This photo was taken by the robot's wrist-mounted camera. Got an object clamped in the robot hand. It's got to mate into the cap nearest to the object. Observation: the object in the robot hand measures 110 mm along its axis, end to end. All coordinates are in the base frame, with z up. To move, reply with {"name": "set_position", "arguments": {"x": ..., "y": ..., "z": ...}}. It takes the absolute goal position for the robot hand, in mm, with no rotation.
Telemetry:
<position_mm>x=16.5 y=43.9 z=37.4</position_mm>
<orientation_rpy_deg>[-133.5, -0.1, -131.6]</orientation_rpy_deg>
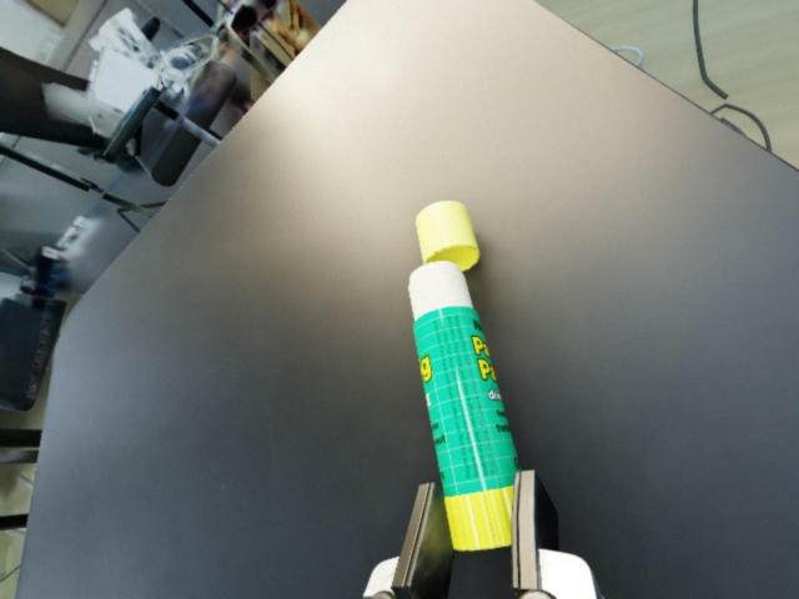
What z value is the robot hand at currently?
37.4
